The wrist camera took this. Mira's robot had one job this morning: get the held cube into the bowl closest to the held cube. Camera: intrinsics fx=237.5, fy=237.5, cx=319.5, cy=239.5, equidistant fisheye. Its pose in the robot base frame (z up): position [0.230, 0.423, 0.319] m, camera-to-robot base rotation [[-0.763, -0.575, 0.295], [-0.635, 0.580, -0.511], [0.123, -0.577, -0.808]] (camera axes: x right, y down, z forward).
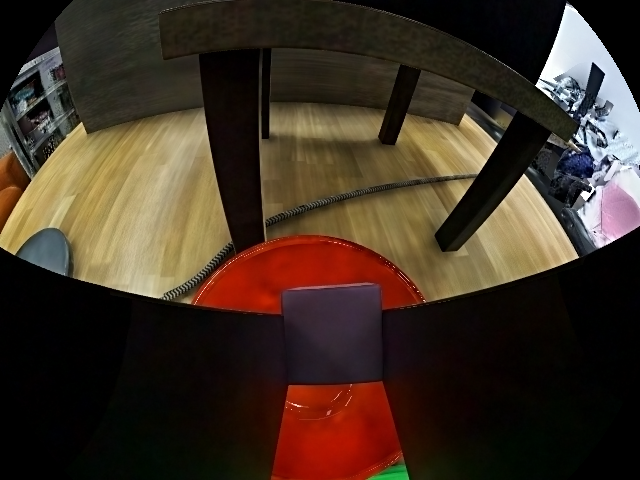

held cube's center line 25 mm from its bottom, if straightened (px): (352, 294)

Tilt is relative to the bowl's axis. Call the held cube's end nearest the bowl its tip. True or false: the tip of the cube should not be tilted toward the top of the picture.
True

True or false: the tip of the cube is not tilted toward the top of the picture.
False
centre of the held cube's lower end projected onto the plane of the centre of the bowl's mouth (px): (330, 328)

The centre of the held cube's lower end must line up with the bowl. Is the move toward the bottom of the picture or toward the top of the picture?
down

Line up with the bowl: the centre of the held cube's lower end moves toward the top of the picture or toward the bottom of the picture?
down

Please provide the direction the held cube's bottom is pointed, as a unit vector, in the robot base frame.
[0.13, -0.47, -0.87]

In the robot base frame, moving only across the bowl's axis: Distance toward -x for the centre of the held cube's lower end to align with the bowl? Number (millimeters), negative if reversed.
2.8

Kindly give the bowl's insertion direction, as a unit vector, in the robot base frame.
[0.00, 0.00, -1.00]
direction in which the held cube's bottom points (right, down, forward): [0.09, 0.16, 0.98]
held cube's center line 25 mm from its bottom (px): (332, 339)
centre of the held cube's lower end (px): (335, 321)
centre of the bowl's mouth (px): (318, 353)

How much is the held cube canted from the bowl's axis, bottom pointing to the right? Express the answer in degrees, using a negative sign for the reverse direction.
11
